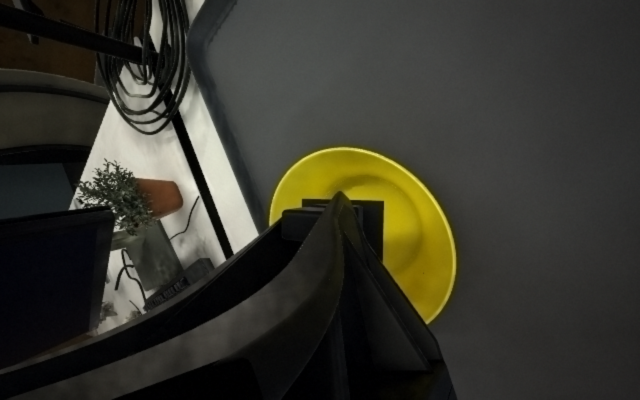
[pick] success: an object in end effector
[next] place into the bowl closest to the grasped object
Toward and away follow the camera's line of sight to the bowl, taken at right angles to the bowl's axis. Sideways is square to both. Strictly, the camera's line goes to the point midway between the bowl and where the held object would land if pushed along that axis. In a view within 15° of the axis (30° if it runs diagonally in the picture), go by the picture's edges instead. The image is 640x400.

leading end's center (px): (339, 249)
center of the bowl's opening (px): (340, 247)
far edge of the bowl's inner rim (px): (293, 289)
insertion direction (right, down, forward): [0.52, -0.20, 0.83]
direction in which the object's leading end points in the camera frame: [0.41, -0.04, 0.91]
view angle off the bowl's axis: 36 degrees
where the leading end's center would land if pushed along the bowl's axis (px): (358, 232)
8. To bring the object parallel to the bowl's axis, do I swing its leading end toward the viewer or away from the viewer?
toward
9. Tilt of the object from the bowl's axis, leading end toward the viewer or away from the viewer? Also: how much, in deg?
12 degrees away
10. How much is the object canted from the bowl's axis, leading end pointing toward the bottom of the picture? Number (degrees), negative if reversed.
2
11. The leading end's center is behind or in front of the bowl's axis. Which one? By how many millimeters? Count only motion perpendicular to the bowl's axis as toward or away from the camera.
24.2 mm in front
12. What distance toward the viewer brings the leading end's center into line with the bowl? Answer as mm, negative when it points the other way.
-24.2
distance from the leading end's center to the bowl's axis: 24.2 mm
